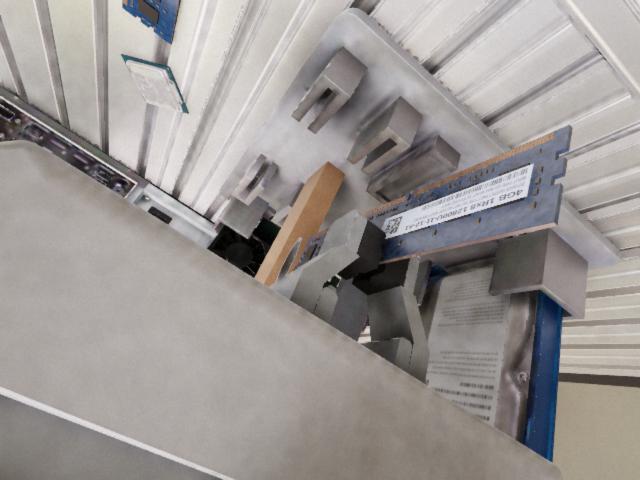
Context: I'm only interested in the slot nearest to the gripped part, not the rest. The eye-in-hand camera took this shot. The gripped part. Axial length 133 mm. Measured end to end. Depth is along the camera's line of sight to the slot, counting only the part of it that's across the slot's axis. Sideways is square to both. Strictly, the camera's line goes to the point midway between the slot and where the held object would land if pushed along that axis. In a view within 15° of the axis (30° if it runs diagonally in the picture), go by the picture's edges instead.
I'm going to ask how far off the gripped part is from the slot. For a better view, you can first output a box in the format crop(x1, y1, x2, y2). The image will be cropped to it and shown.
crop(240, 150, 440, 350)
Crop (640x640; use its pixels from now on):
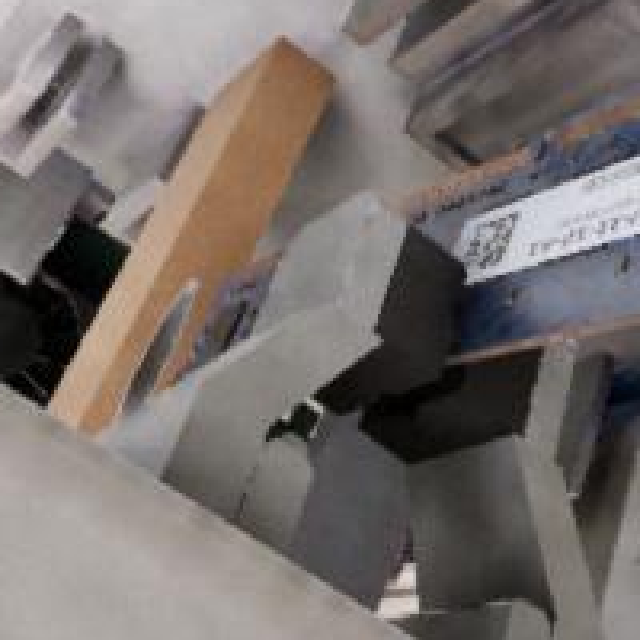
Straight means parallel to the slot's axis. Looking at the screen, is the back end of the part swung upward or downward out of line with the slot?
downward
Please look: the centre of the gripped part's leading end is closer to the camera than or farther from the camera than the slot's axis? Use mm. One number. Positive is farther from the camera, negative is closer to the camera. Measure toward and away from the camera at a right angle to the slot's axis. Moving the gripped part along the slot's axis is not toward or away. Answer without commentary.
2
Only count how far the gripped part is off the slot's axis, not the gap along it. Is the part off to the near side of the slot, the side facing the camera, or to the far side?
far
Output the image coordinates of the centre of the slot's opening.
(154, 359)
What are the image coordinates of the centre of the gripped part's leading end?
(192, 349)
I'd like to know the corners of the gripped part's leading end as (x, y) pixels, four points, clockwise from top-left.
(225, 275), (231, 279), (156, 429), (149, 424)
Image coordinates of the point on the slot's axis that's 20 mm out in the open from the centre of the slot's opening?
(205, 334)
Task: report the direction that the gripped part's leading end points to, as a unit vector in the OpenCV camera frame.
[-0.50, 0.19, 0.85]
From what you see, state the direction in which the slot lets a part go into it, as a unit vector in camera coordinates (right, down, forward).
[-0.48, 0.26, 0.84]
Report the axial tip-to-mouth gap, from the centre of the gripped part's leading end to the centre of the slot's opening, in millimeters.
11 mm
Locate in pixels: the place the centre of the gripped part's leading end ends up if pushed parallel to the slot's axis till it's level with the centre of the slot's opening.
(166, 362)
